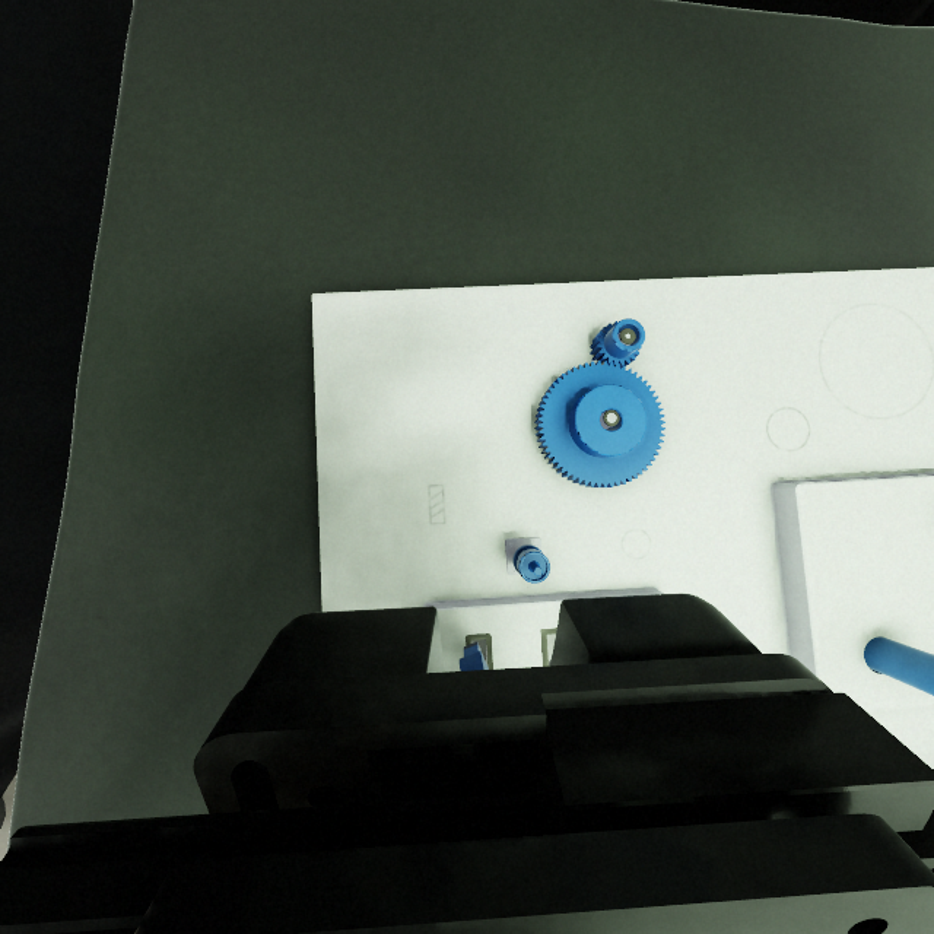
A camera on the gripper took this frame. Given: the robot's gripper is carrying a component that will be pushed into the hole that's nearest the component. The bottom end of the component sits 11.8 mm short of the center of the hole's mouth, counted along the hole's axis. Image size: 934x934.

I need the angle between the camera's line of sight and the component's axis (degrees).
34 degrees
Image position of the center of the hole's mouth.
(479, 660)
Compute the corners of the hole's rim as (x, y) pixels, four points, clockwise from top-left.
(470, 640), (486, 639), (489, 681), (472, 683)
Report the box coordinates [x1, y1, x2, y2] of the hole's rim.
[470, 639, 489, 683]
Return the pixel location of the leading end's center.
(478, 662)
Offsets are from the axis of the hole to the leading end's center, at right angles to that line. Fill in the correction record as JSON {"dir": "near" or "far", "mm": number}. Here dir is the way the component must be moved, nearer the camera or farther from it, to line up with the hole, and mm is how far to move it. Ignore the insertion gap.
{"dir": "far", "mm": 4.9}
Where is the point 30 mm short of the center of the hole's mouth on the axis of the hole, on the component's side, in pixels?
(484, 698)
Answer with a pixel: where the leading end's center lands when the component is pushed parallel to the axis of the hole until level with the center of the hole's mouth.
(476, 650)
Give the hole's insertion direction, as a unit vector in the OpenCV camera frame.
[-0.02, 0.06, 1.00]
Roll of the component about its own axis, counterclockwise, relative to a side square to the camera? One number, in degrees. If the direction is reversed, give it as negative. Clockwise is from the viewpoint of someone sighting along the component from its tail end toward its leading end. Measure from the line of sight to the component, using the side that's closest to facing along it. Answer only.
18
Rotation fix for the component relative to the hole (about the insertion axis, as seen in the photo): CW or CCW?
CW
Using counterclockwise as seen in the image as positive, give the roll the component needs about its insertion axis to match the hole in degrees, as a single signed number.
-19
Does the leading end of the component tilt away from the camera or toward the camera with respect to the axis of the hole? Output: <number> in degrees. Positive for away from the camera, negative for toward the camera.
-8
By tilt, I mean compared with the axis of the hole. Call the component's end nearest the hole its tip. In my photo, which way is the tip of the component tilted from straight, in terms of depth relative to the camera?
Toward the camera
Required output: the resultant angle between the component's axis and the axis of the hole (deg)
9 degrees
